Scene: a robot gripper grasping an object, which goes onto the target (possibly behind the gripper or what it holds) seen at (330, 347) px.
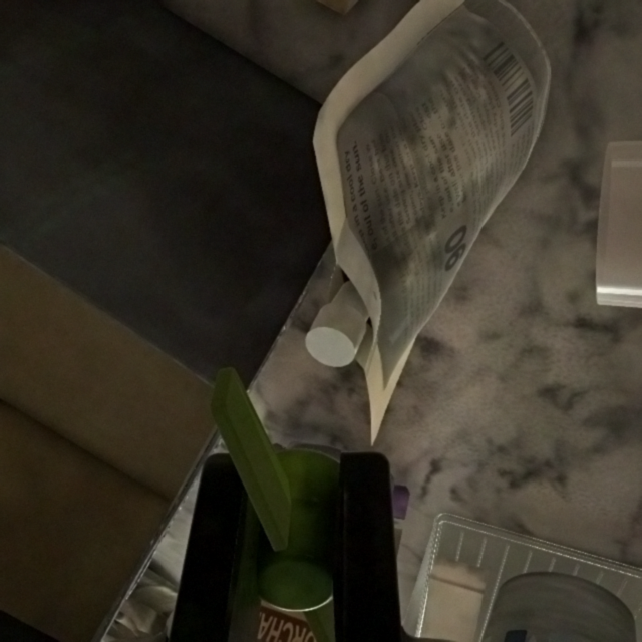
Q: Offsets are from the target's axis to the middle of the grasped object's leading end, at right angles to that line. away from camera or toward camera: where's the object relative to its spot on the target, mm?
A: away from camera, 3 mm
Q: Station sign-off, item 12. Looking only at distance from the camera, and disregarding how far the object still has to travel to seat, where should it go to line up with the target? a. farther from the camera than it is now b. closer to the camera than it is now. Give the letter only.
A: b
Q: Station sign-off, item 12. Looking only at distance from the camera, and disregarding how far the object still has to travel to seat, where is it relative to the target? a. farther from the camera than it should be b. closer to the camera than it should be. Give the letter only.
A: a
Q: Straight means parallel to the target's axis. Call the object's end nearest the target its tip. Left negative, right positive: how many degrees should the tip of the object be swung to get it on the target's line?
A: 14°
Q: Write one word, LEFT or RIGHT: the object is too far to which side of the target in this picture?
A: RIGHT
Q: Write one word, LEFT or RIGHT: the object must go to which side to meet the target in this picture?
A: LEFT
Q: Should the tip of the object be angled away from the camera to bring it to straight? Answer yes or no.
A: no
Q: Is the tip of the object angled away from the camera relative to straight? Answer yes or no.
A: yes
